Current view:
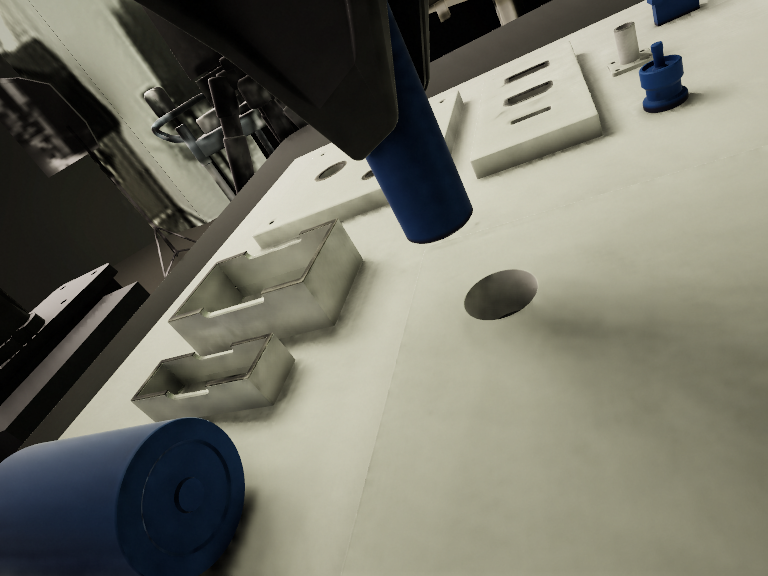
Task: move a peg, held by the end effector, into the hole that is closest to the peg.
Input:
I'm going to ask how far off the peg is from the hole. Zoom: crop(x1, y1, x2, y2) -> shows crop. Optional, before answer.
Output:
crop(270, 110, 590, 430)
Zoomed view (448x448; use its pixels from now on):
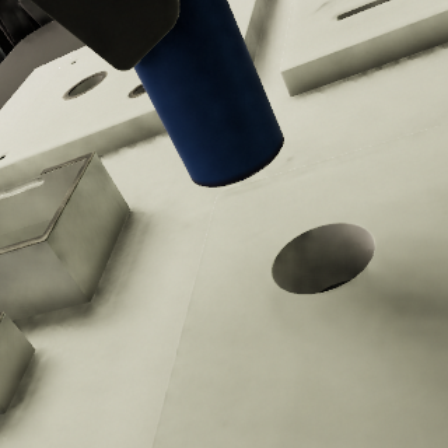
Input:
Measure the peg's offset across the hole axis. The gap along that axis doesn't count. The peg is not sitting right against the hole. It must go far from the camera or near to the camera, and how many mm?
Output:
Near to the camera, by 3.6 mm.
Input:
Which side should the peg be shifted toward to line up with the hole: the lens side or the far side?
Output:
the lens side
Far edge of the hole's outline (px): [308, 230]
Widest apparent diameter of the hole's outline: 107 px
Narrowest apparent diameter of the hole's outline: 63 px
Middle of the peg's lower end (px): [237, 159]
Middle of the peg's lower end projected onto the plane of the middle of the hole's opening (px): [285, 258]
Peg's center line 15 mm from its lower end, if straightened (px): [197, 75]
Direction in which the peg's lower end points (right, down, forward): [0.44, 0.75, 0.49]
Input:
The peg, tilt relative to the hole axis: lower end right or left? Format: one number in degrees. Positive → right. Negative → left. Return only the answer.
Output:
-0.7
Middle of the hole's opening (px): [321, 256]
